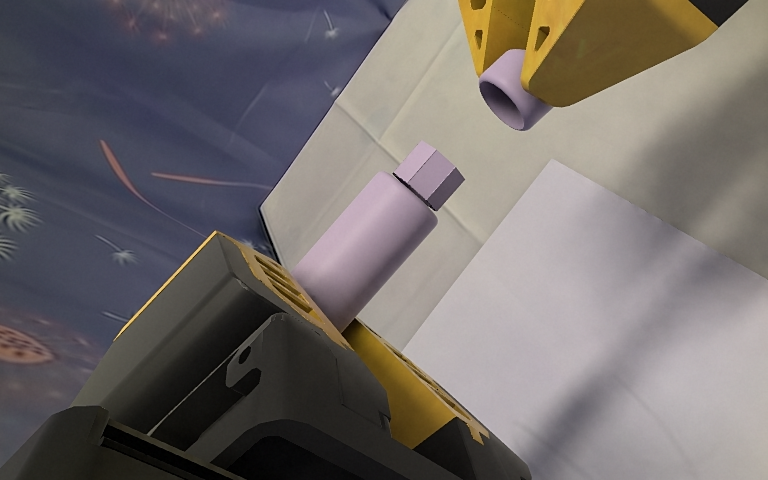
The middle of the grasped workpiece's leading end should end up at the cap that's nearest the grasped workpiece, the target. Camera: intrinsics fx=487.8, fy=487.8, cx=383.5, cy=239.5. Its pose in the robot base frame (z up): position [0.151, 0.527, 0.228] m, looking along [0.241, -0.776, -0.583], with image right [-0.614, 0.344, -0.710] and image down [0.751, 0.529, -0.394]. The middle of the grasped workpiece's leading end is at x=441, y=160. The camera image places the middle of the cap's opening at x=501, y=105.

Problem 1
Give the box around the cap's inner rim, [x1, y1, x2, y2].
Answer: [479, 81, 524, 129]
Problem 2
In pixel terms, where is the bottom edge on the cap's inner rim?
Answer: x=522, y=128
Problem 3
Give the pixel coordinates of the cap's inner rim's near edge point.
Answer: x=510, y=97
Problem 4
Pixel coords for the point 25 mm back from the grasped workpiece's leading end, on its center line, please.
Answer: x=380, y=229
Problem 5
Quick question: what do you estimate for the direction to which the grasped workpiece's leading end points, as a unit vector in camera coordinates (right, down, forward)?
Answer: [0.66, -0.75, -0.04]
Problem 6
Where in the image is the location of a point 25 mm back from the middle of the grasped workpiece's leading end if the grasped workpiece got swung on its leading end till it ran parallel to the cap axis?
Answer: x=374, y=223
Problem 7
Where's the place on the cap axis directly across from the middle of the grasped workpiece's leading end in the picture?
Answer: x=436, y=166
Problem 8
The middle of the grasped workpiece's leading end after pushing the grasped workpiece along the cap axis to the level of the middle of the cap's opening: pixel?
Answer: x=513, y=94
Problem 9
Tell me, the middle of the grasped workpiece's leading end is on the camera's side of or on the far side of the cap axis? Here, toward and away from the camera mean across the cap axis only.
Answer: camera's side
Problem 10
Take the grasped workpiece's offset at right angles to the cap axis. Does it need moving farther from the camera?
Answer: Yes.
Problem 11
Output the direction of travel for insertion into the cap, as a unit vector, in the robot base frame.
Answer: [-0.96, -0.10, -0.25]
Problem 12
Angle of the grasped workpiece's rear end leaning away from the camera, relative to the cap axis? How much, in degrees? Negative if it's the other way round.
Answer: 1
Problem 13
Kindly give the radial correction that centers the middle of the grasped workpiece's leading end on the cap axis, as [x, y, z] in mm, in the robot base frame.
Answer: [2.7, -9.8, -6.8]
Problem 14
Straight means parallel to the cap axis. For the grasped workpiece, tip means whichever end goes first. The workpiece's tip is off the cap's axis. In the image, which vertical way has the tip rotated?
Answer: Up
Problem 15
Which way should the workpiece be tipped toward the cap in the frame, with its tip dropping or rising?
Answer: dropping
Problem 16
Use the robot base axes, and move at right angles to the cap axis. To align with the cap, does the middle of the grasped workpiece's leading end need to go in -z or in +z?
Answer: -z
